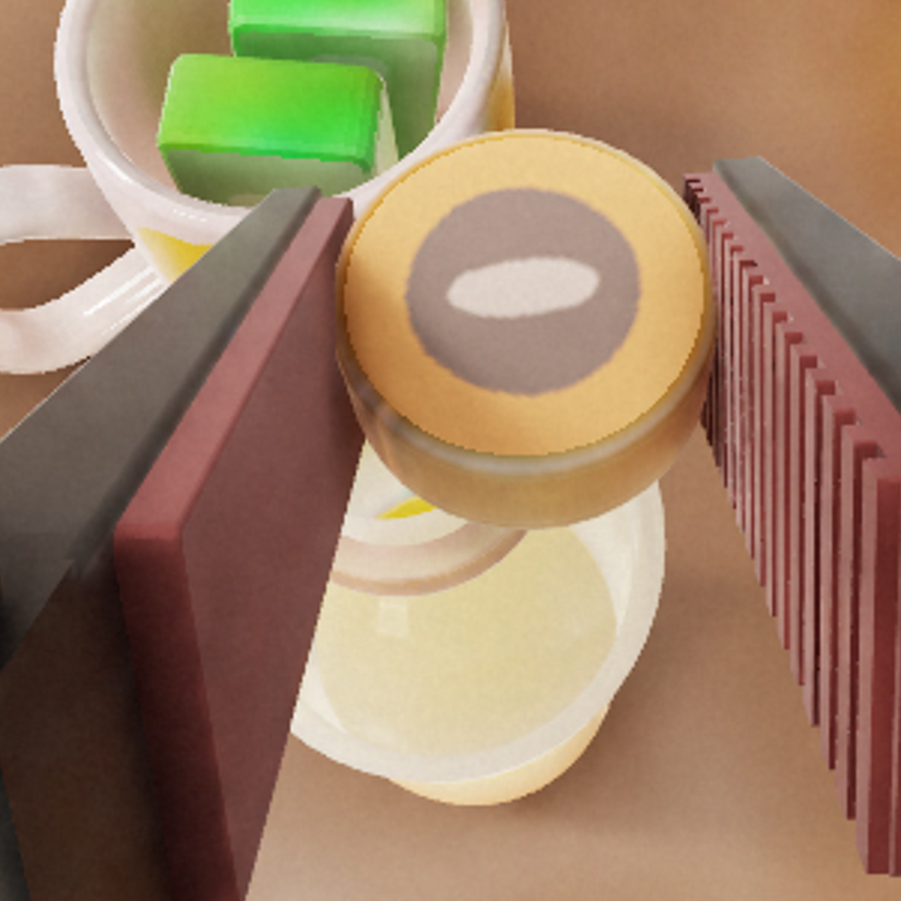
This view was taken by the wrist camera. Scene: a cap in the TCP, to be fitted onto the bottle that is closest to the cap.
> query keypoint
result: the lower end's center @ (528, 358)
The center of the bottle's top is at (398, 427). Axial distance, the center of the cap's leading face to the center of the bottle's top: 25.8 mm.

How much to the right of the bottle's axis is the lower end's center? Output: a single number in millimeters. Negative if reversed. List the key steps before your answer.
Lower end at (528, 358), bottle at (398, 427)
Gap along the axis ≈ 25.8 mm
Pushed straight on, it lands at (530, 441)
Its miss has a component of 127.6 px to the right
Scale that way ≈ 9.2 px/mm
Offset = 127.6 / 9.2 = 13.9 mm
Answer: 13.9
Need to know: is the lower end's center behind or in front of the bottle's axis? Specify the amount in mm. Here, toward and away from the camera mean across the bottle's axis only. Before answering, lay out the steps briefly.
Lower end at (528, 358), bottle at (398, 427)
Gap along the axis ≈ 25.8 mm
Pushed straight on, it lands at (530, 441)
Its miss has a component of 37.2 px toward the viewer
Scale that way ≈ 8.78 px/mm
Offset = 37.2 / 8.78 = 4.2 mm
Answer: in front, 4.2 mm
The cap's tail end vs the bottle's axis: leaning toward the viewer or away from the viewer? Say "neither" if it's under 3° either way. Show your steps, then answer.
If it were straight, the cap would be seen about 20° from end-on
It's seen about 25° from end-on
Its tail end leans 25 - 20 = 5° away from the viewer, so its lower end points toward the viewer
Answer: away
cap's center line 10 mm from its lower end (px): (524, 307)
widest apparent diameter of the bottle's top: 307 px
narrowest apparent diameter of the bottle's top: 284 px
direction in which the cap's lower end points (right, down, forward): [0.04, 0.43, 0.90]
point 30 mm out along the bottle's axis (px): (364, 325)
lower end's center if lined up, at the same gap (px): (370, 342)
